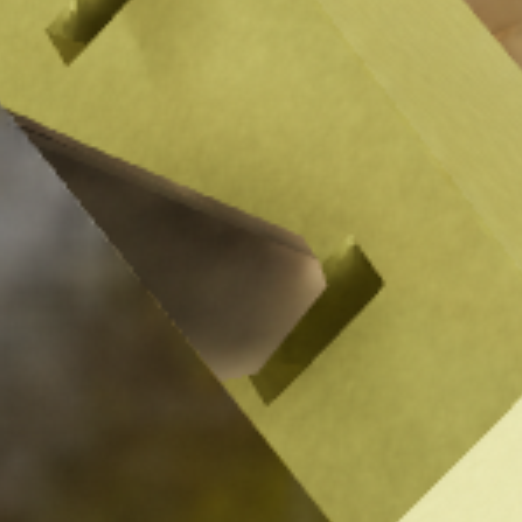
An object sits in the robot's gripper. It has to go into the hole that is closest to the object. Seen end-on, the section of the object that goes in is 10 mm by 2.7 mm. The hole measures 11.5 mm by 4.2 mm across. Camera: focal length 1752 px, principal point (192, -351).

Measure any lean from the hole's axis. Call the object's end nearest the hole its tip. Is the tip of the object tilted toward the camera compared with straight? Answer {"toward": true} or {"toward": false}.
{"toward": true}
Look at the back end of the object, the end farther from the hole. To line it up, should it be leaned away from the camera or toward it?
Toward it
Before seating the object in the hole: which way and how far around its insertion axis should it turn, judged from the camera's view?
clockwise 5°
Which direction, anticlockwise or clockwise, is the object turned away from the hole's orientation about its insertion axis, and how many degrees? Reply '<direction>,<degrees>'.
anticlockwise,5
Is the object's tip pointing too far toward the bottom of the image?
Yes
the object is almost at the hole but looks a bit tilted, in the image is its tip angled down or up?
its tip is angled down.
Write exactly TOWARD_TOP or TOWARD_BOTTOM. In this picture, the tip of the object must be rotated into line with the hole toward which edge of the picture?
TOWARD_TOP
